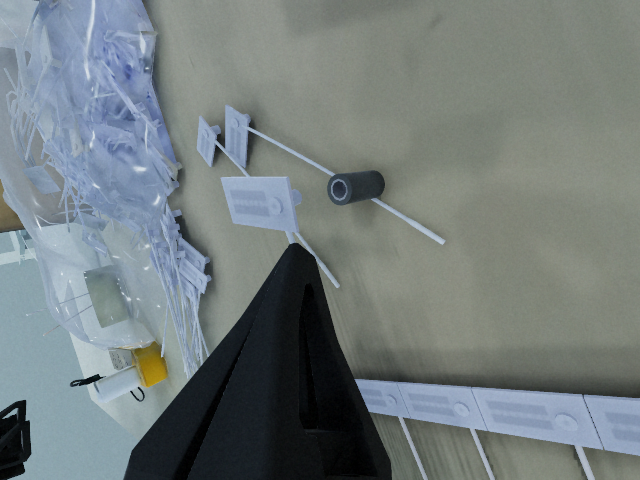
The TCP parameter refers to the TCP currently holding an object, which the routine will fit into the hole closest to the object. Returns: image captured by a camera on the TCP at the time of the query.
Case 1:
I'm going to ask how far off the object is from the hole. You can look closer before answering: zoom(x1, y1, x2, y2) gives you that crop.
zoom(240, 130, 350, 240)
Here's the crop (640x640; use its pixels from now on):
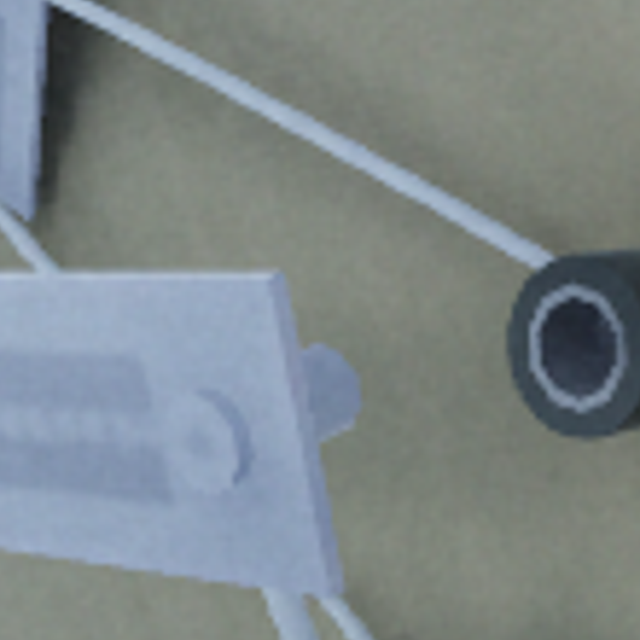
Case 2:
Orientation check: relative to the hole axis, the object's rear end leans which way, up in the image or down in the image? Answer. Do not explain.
down
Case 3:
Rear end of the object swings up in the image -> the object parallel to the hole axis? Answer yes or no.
yes
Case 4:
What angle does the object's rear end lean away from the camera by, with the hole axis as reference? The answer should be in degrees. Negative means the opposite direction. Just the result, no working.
-1
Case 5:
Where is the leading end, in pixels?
[326, 388]
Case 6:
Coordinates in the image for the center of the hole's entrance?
[576, 348]
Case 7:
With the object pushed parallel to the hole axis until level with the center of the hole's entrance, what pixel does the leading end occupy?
[578, 347]
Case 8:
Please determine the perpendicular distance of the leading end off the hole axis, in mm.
0.2 mm
